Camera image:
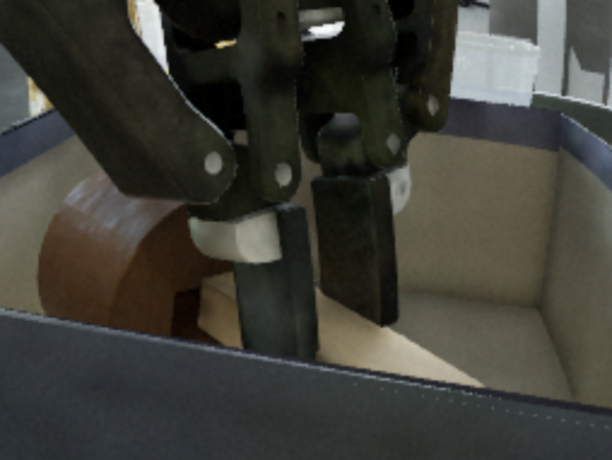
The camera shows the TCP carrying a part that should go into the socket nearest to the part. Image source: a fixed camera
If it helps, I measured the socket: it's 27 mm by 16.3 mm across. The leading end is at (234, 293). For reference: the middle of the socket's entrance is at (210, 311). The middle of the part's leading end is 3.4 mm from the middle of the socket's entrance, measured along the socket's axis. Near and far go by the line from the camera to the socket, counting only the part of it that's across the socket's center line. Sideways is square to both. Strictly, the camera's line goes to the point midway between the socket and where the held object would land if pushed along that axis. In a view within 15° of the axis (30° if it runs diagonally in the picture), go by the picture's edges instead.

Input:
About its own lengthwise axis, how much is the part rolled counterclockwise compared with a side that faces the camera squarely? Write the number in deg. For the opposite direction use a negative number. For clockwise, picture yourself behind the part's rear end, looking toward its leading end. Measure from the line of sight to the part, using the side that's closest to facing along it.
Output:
34
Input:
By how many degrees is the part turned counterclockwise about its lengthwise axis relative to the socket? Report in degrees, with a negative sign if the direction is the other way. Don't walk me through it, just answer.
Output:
3
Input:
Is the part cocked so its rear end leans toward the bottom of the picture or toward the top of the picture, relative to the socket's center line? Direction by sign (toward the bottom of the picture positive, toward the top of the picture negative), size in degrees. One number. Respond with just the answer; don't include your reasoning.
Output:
0
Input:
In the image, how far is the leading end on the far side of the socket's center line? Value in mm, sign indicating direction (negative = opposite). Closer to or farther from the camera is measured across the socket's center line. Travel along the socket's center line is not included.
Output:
1
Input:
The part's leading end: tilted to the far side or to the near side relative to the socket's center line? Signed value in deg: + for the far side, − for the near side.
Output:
-1
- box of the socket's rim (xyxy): [169, 277, 249, 345]
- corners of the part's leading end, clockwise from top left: (201, 278), (269, 261), (263, 307), (196, 326)
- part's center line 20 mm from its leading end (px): (280, 322)
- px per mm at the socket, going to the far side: 2.4
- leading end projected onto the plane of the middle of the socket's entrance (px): (226, 289)
